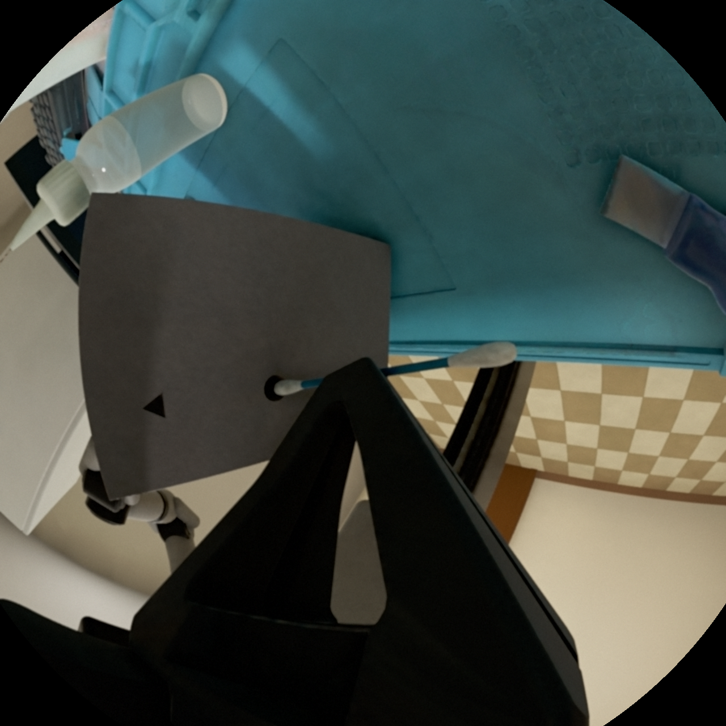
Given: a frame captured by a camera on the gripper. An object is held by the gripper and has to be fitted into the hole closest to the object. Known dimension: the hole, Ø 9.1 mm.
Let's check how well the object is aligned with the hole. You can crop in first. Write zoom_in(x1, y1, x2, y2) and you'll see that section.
zoom_in(220, 370, 320, 470)
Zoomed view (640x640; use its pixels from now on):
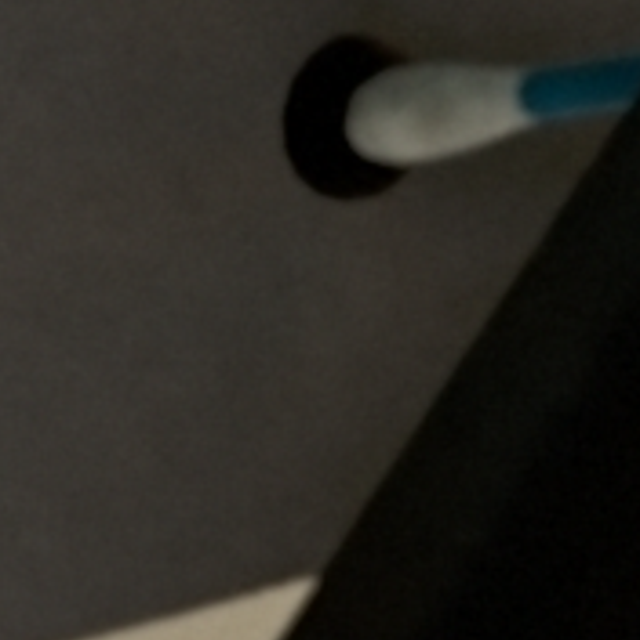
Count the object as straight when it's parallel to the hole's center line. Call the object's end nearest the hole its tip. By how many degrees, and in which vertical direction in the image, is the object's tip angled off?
16° down
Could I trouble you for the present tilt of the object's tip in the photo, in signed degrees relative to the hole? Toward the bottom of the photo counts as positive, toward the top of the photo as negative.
+16°
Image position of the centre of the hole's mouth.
[356, 119]
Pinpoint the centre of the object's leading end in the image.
[362, 120]
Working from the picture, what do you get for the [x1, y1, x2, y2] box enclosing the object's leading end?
[331, 83, 392, 158]
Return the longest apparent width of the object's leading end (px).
75 px
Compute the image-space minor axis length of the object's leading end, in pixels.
60 px
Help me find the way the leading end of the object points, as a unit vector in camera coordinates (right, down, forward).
[-0.78, 0.15, 0.61]
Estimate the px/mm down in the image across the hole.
18.6
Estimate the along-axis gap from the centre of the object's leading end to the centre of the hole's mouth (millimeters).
0 mm
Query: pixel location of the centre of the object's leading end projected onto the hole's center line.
[359, 120]
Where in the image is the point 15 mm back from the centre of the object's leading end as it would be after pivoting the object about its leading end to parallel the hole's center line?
[521, 177]
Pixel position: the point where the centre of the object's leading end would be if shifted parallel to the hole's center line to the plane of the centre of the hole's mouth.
[360, 120]
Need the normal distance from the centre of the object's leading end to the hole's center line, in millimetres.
0 mm
